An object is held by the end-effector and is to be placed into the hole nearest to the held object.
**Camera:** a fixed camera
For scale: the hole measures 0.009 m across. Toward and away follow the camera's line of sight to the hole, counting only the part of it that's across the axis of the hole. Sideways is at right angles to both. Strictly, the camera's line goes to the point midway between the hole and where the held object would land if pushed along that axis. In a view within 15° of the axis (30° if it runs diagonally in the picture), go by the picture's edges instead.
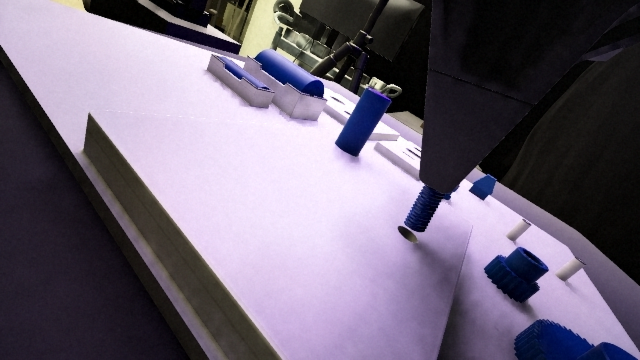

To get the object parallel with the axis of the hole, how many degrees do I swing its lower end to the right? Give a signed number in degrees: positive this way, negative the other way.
-9
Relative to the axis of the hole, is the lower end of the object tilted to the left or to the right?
right
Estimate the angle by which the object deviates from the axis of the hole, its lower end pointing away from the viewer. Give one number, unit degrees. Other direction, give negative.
-1
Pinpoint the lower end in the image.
[413, 226]
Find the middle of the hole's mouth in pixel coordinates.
[407, 234]
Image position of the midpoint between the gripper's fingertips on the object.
[434, 182]
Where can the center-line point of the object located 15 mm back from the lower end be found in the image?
[432, 193]
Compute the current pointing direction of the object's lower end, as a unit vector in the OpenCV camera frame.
[-0.34, 0.88, 0.33]
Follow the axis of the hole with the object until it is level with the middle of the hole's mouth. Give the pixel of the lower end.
[408, 233]
